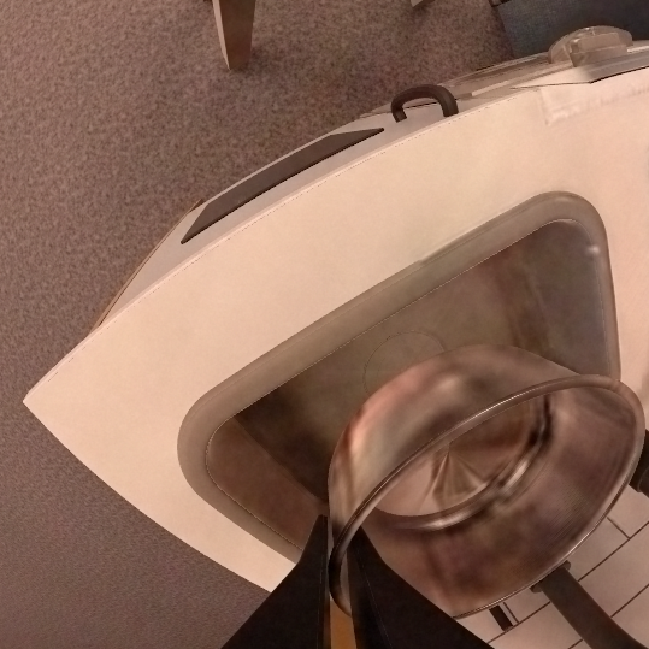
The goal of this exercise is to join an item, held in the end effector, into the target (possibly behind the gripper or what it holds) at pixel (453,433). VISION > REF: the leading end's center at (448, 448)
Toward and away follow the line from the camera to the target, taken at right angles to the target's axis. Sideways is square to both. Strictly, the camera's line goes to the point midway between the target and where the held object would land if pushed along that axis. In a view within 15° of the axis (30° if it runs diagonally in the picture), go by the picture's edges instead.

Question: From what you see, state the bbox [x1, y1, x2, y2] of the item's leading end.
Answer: [338, 348, 539, 523]

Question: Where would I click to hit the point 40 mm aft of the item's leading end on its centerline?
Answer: (500, 519)

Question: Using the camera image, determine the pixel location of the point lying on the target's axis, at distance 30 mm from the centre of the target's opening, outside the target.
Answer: (482, 470)

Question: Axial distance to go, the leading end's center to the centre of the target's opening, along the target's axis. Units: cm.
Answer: 3.5 cm

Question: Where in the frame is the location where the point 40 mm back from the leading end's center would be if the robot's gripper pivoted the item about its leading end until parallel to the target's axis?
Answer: (501, 518)

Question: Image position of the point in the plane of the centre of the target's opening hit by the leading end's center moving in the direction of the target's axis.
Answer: (414, 401)

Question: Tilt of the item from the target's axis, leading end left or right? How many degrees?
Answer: right, 0.5°

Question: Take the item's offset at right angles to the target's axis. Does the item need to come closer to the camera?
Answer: No.

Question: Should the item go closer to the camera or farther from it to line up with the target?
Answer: Farther

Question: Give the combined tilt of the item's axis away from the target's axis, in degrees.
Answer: 0.6°
